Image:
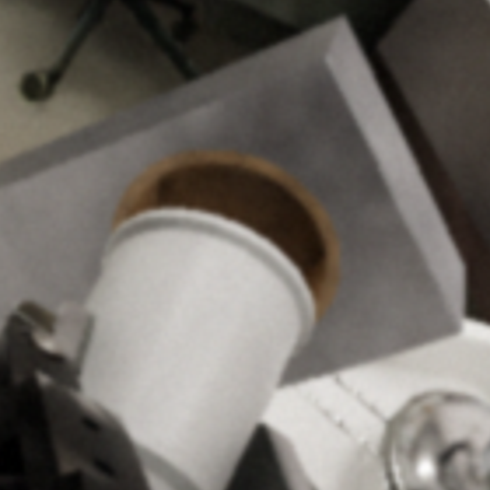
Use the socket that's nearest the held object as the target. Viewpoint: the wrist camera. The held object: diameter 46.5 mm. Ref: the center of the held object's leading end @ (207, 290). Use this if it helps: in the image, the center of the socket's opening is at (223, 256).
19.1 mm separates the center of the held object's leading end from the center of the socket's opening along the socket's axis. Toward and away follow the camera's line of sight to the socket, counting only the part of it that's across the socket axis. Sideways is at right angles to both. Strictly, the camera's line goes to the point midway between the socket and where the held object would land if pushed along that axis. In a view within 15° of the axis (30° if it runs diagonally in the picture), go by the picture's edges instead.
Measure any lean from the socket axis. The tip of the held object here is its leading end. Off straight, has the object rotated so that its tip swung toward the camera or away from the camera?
Toward the camera
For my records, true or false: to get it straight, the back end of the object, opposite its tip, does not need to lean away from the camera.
True
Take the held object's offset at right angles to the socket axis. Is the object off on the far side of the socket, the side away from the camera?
No
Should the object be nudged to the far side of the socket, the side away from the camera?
Yes
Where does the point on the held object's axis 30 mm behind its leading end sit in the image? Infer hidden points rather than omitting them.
(153, 398)
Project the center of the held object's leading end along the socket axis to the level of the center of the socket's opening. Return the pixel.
(228, 247)
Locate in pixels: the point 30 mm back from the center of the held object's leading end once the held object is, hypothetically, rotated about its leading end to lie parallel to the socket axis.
(167, 373)
